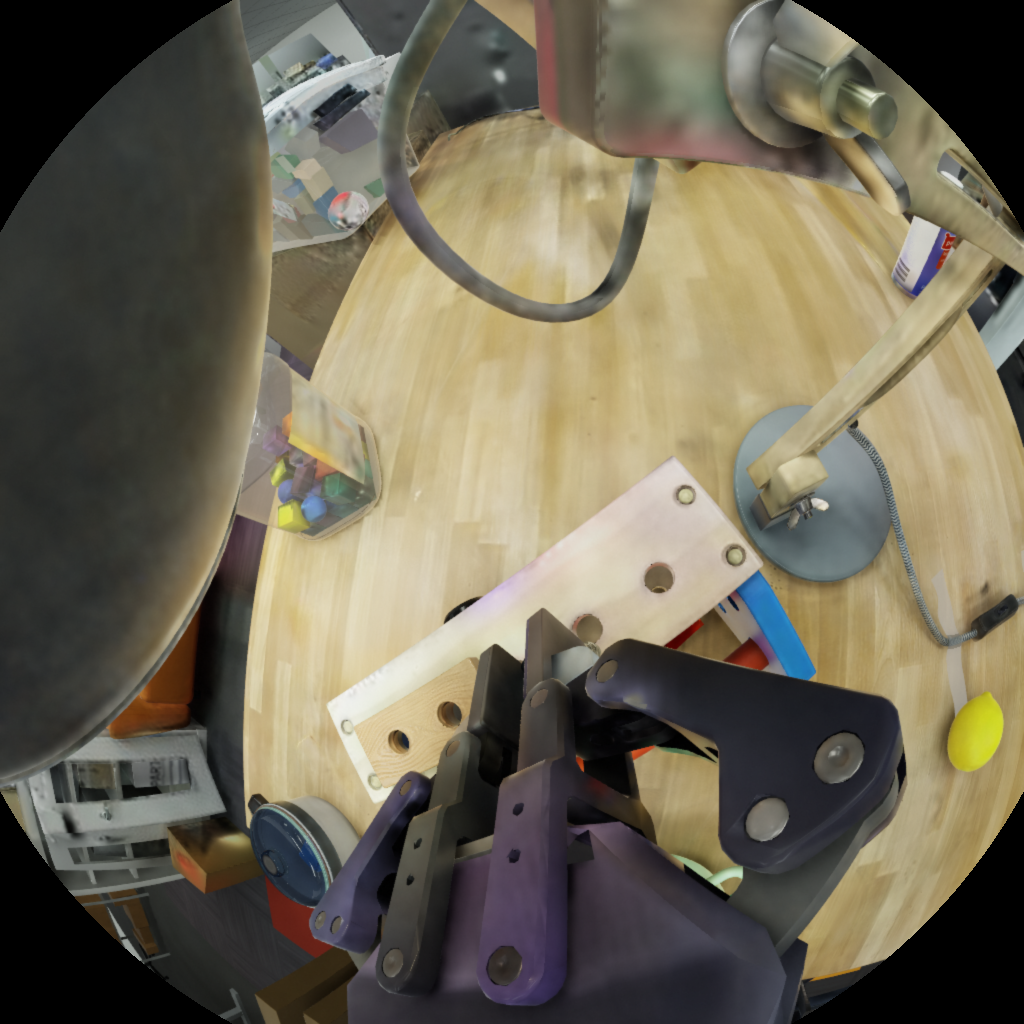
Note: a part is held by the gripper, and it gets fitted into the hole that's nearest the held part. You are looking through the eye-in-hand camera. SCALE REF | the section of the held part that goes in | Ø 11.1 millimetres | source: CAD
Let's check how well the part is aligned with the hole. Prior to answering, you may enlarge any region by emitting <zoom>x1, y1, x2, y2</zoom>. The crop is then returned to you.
<zoom>540, 600, 660, 720</zoom>
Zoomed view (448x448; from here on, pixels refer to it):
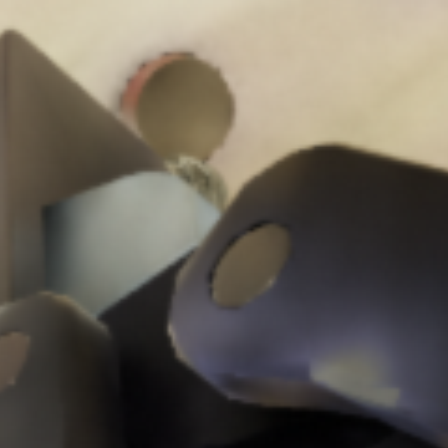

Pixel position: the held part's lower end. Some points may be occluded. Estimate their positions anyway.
(195,194)

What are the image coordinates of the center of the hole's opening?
(176,110)

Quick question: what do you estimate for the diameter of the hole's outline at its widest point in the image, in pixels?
114 px

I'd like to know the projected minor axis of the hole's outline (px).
111 px

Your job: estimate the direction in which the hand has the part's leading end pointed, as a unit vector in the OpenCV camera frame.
[0.48, 0.19, 0.86]

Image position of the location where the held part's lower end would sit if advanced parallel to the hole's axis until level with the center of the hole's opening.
(203,191)

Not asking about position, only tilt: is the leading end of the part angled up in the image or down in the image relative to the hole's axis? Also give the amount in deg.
Unclear from this view: probably between 28° up and 34° down. A closer look or another angle would help.

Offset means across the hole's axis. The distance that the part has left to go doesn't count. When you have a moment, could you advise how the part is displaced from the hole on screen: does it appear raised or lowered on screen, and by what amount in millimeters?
Lowered, 10.3 mm

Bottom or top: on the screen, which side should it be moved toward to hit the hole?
top

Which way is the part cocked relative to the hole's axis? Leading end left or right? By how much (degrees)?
Hard to tell from this view: probably between 10° left and 52° right. I'd look again from closer, or from another side.
